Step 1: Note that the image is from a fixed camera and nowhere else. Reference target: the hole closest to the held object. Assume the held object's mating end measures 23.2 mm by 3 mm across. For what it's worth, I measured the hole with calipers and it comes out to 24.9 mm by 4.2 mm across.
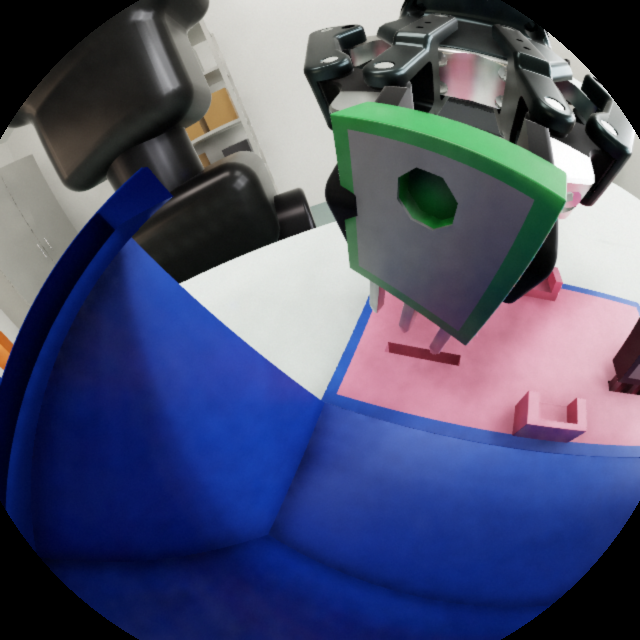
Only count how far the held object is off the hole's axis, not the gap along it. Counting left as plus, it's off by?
6 mm

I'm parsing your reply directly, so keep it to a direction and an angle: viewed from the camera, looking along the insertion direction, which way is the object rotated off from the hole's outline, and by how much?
clockwise 21°

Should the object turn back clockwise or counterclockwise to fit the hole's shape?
counterclockwise

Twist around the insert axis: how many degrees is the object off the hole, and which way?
21°, clockwise

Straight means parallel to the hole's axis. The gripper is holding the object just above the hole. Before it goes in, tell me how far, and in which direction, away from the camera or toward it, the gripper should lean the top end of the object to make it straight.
12 degrees, away from the camera

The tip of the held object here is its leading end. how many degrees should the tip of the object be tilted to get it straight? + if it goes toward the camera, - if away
+12°

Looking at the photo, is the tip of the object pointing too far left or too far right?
It's pointing too far left.

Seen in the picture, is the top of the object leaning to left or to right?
right

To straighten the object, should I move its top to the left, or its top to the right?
Top to the left

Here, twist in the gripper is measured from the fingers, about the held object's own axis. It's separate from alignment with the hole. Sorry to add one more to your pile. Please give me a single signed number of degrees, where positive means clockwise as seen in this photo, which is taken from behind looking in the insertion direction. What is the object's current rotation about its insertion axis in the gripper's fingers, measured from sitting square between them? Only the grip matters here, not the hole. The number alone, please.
15
